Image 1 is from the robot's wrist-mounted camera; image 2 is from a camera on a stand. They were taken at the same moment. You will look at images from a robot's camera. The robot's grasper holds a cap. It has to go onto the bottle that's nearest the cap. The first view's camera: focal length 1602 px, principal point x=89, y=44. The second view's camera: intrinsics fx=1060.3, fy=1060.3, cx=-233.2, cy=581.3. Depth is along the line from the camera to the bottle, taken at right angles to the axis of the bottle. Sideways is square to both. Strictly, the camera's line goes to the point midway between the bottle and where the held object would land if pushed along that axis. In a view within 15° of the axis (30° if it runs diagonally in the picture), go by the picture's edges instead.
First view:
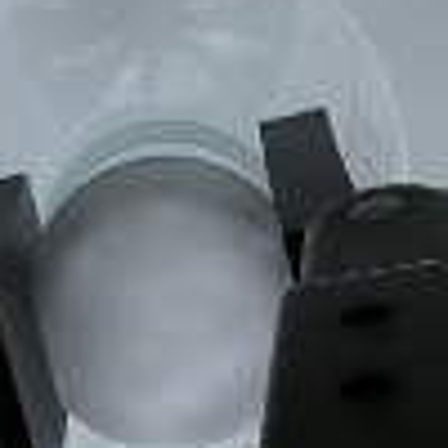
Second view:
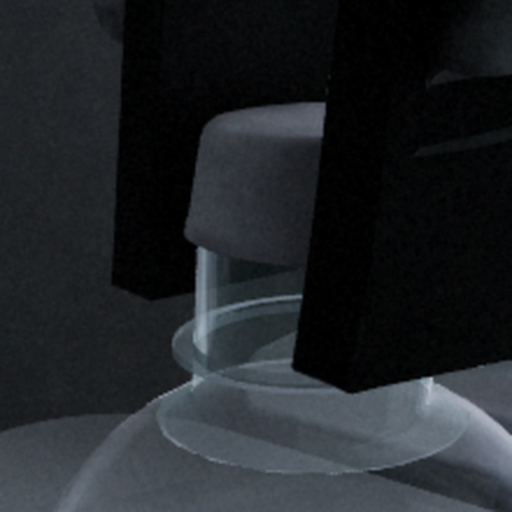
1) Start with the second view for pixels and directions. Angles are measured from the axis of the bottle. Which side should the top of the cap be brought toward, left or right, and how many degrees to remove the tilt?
Left, 6°
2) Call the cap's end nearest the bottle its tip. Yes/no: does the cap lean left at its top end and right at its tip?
no
